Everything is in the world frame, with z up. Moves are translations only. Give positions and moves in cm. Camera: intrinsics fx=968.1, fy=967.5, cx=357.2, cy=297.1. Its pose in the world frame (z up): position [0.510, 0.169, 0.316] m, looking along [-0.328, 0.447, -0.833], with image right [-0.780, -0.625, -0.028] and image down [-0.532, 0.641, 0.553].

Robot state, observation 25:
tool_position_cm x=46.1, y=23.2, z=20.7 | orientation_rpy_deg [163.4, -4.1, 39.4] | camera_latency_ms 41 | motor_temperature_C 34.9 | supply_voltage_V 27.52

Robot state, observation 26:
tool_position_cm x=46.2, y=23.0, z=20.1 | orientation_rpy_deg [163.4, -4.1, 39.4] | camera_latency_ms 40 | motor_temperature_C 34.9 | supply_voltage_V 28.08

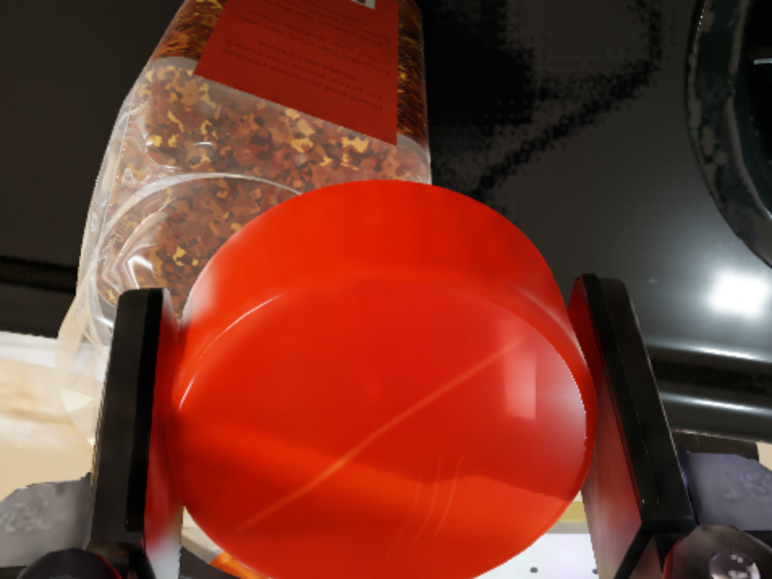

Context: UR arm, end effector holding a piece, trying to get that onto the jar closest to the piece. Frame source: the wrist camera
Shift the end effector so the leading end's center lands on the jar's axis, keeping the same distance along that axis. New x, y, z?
x=47.5, y=25.3, z=20.1
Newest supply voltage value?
28.08 V
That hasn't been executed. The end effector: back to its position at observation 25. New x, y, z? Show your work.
Now at x=46.2, y=23.0, z=20.1
Move by x=-0.1, y=0.2, z=0.6
x: 46.2 - 0.1 = 46.1
y: 23.0 + 0.2 = 23.2
z: 20.1 + 0.6 = 20.7
Final answer: x=46.1, y=23.2, z=20.7
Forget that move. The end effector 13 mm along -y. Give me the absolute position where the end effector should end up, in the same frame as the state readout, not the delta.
x=46.2, y=21.7, z=20.1
